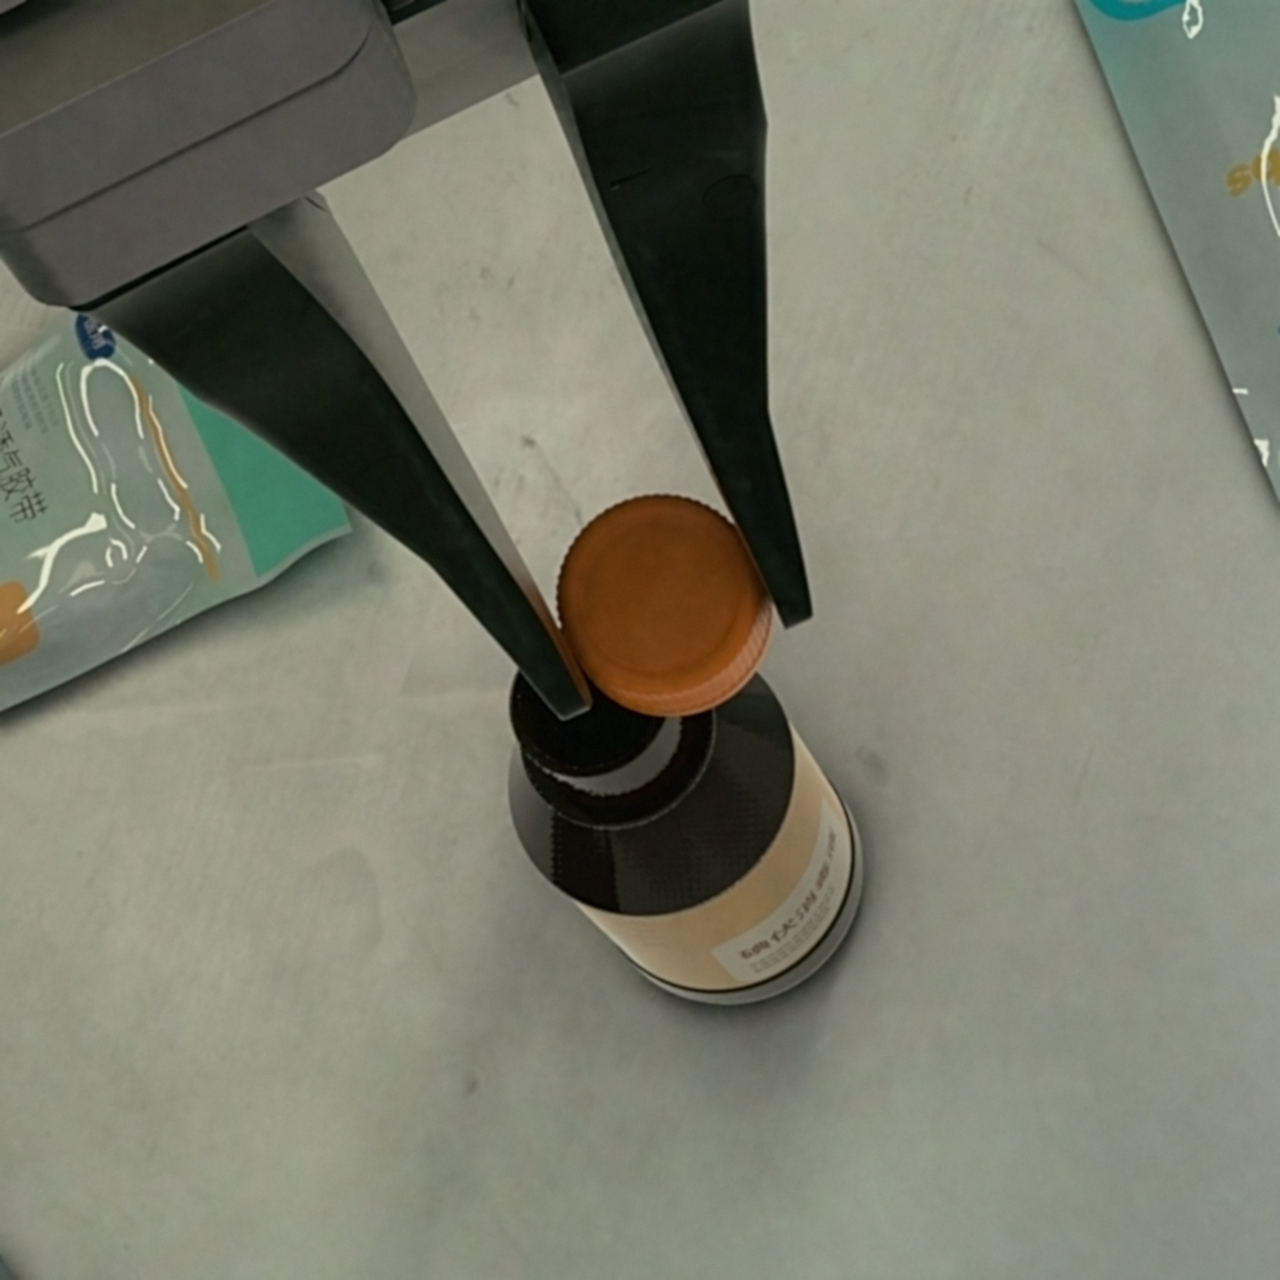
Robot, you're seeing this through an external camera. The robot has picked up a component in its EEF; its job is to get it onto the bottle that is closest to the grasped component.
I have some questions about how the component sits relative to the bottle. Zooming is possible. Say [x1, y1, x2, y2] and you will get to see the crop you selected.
[280, 310, 870, 900]
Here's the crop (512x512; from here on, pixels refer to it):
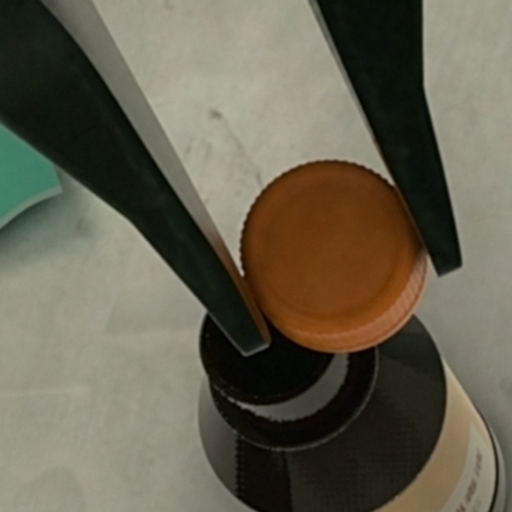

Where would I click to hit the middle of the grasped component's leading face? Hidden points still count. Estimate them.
(339, 264)

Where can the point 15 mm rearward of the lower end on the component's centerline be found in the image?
(328, 246)

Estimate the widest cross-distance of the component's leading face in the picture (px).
179 px

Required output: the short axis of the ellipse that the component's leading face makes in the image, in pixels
173 px

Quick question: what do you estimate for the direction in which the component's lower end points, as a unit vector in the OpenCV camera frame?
[0.13, 0.18, 0.98]

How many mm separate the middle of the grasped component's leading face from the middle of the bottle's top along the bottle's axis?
3.0 mm

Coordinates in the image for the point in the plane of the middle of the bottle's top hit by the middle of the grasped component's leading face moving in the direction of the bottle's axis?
(344, 270)

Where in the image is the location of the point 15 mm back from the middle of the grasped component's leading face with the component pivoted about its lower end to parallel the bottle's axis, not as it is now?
(317, 231)

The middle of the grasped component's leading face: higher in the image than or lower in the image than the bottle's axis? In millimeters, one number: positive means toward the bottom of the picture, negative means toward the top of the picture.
-10.2

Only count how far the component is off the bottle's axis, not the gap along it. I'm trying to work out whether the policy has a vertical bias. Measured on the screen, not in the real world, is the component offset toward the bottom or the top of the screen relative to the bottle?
Top

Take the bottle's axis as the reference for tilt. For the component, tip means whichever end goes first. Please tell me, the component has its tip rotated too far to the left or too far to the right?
Too far to the left.

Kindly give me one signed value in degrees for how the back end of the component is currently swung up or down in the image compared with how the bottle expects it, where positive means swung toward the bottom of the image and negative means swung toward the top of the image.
+10.3°

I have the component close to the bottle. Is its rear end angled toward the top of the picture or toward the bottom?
Bottom

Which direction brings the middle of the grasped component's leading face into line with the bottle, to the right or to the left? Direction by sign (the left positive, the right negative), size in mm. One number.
12.9

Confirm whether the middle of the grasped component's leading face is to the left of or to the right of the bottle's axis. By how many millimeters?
right, 12.9 mm
